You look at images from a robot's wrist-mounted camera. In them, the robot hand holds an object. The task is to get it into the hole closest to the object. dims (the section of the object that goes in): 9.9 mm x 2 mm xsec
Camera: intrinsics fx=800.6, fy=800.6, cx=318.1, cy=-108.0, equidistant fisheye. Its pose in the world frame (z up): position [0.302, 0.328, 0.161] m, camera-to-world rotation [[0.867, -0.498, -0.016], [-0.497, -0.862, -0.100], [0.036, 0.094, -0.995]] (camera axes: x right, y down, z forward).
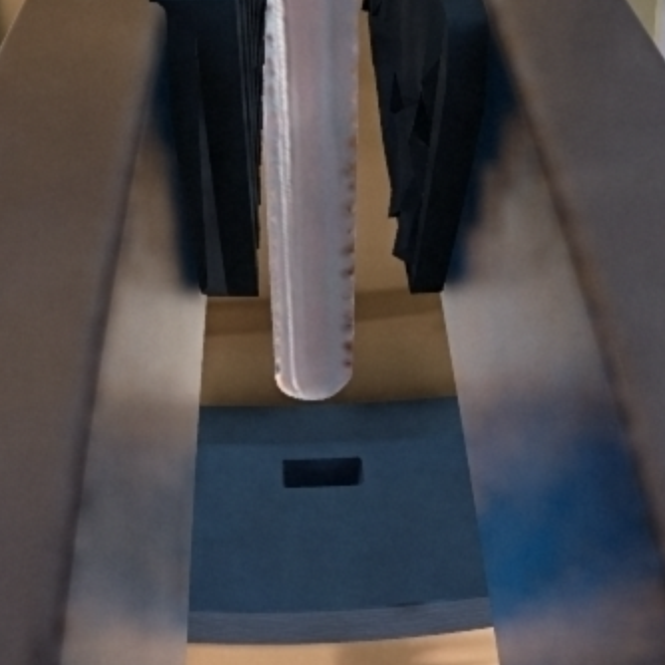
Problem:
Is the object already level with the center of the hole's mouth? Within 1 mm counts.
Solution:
no
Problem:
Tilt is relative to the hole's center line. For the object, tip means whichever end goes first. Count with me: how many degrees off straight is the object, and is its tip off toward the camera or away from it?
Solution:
14 degrees, toward the camera.
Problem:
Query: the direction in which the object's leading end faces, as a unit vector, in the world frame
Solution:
[-0.49, -0.87, -0.11]
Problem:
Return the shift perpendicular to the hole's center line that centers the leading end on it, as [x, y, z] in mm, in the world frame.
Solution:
[1.7, -0.3, -1.6]
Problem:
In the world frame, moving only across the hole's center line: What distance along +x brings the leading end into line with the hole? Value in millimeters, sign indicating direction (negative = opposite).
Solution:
1.7
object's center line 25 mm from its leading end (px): (309, 255)
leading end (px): (311, 396)
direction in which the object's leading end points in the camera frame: [0.01, 0.98, 0.20]
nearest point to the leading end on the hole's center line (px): (322, 385)
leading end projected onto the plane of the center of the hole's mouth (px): (313, 481)
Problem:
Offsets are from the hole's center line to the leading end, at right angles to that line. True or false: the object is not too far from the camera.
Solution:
True
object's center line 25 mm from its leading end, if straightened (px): (309, 292)
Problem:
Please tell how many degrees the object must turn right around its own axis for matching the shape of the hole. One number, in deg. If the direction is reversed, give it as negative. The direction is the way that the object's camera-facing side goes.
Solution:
1
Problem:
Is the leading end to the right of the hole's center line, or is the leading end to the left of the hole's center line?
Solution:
left
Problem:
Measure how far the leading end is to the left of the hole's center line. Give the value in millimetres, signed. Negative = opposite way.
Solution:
1.5
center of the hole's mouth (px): (322, 472)
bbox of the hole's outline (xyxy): [281, 456, 364, 487]
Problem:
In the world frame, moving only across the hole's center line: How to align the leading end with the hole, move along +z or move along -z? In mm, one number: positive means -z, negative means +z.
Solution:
1.6
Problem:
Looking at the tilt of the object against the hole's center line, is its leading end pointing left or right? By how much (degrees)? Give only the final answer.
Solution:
0°
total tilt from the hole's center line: 14°
